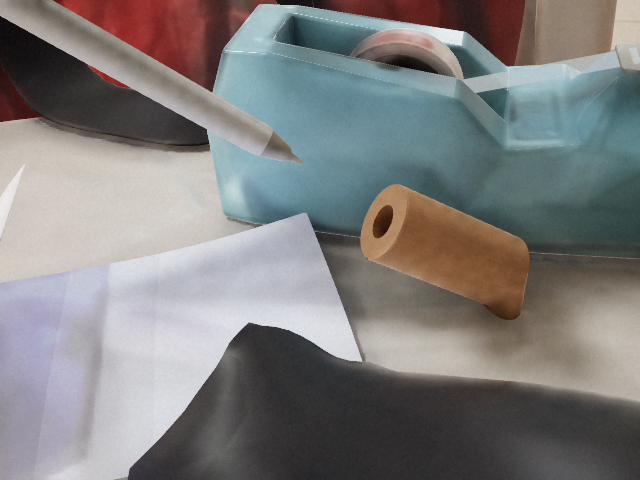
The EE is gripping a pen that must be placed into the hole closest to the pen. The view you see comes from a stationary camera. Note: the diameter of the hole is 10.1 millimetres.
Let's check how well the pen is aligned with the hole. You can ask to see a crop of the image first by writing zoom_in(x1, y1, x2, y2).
zoom_in(170, 40, 510, 380)
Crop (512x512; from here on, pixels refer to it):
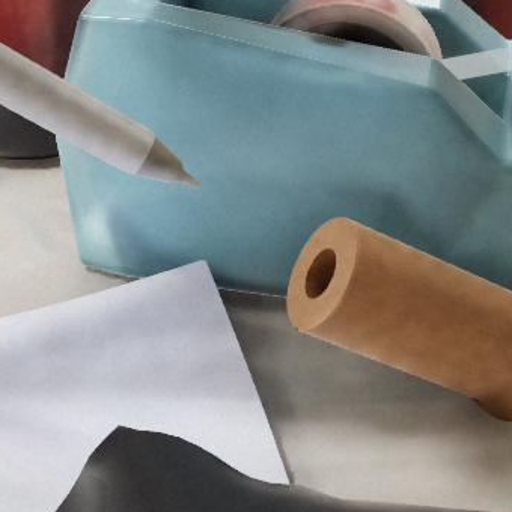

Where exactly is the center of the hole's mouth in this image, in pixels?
(320, 273)

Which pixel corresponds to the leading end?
(199, 185)

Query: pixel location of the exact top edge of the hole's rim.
(331, 248)

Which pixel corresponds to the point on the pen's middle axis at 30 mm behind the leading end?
(43, 97)

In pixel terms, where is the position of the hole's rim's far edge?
(309, 268)

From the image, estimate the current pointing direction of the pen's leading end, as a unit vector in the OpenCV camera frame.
[0.85, 0.45, 0.28]

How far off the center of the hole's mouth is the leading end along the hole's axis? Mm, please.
30.8 mm

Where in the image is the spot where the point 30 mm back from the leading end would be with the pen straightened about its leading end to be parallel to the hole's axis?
(38, 116)

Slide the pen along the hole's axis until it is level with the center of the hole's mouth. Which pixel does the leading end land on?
(345, 248)

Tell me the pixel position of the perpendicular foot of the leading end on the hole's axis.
(177, 214)

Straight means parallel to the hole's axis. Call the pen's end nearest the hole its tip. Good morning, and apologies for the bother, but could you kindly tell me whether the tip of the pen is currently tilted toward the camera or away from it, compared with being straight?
Toward

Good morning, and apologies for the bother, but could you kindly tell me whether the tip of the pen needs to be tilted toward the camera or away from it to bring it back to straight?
Away

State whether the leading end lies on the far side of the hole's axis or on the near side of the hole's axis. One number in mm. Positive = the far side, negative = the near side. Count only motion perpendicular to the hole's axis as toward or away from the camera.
-5.0

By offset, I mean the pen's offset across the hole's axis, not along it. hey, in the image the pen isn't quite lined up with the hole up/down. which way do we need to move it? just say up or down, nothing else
down

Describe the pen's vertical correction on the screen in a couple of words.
Move it down

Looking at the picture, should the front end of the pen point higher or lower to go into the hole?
higher

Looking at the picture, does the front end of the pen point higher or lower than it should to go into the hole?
lower
